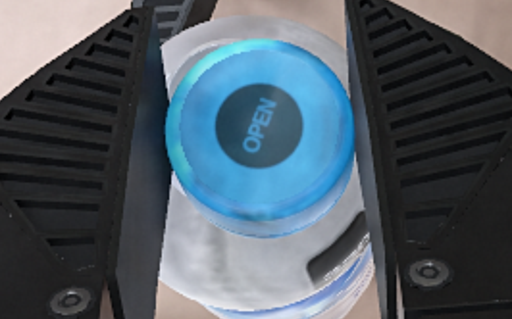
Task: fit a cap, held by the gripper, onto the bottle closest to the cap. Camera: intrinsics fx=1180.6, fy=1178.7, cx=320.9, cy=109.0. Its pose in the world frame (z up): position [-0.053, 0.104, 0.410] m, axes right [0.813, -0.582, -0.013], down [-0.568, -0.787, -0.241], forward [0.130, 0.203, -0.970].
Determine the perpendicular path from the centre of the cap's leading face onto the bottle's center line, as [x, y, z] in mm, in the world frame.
[0.1, 11.6, 0.0]
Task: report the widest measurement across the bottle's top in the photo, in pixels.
140 px
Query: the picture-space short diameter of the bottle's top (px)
133 px
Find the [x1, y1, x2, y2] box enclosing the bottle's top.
[160, 38, 299, 173]
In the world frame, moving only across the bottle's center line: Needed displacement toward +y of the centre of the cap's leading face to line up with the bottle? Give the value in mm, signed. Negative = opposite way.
12
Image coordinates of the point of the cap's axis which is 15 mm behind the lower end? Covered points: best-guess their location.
(259, 128)
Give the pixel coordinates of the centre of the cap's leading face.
(264, 150)
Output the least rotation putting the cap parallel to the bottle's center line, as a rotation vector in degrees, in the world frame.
[1, -1, 0]
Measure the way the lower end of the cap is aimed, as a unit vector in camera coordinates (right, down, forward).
[0.01, 0.27, 0.96]
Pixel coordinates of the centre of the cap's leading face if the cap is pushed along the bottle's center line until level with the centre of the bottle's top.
(266, 156)
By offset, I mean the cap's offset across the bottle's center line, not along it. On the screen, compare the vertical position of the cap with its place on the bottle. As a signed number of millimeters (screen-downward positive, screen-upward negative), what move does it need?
-9 mm
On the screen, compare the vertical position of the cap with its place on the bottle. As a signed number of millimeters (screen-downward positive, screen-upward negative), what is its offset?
+9 mm
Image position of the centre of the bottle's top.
(229, 104)
